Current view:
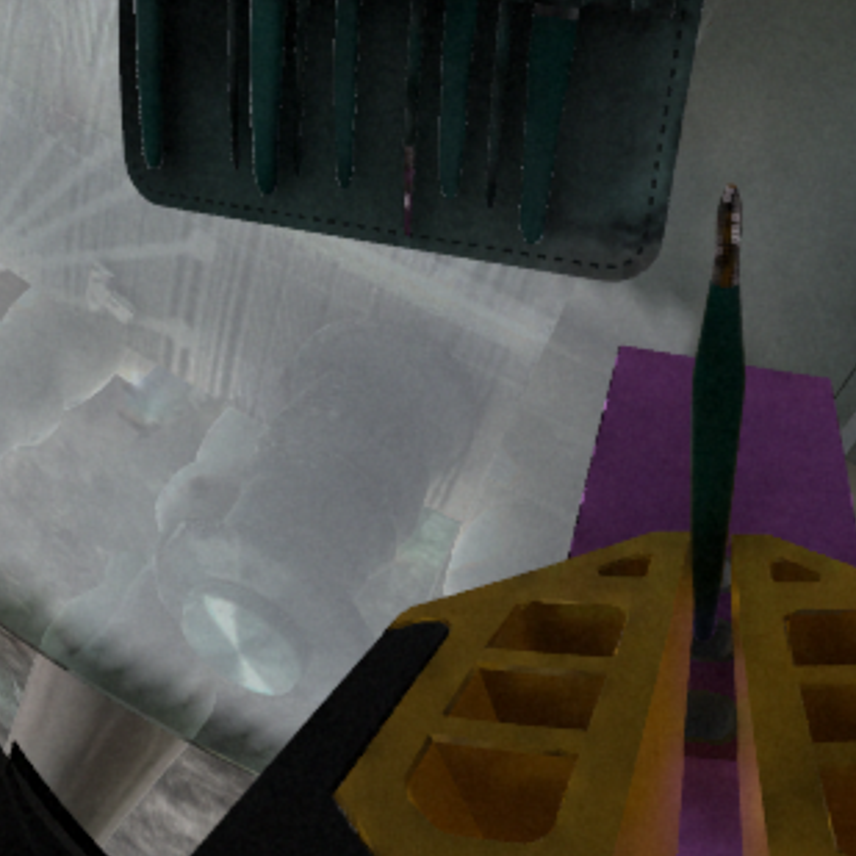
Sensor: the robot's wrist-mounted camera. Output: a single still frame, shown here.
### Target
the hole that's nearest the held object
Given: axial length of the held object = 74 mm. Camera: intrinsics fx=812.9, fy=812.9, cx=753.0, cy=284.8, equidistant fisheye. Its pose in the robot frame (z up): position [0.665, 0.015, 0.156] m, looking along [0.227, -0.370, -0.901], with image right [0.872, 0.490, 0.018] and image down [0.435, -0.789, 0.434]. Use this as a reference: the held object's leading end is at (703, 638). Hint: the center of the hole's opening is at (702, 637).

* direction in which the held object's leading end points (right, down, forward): [-0.08, 0.78, 0.63]
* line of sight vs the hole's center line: 40 deg
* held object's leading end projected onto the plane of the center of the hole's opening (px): (701, 647)
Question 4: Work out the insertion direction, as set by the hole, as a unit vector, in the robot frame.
[0.31, -0.95, 0.00]
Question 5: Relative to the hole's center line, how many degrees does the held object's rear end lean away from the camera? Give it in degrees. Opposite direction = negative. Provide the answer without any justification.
-14
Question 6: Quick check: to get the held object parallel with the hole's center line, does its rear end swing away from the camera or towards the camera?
away
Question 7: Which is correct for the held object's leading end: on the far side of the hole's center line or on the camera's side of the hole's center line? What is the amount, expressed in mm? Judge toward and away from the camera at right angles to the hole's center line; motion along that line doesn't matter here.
camera's side, 2 mm
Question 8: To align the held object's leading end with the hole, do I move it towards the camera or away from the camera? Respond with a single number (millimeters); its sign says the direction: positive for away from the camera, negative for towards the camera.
2
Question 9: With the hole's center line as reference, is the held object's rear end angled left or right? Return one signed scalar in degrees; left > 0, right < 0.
4
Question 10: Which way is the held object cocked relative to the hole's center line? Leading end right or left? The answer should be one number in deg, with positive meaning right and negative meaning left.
4
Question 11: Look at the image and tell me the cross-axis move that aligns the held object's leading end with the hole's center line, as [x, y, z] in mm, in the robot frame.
[0.2, 0.1, -1.9]
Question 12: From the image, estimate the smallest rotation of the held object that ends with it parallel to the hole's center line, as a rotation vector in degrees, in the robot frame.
[-13, -4, -7]
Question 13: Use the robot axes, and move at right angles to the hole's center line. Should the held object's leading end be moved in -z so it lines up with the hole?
yes
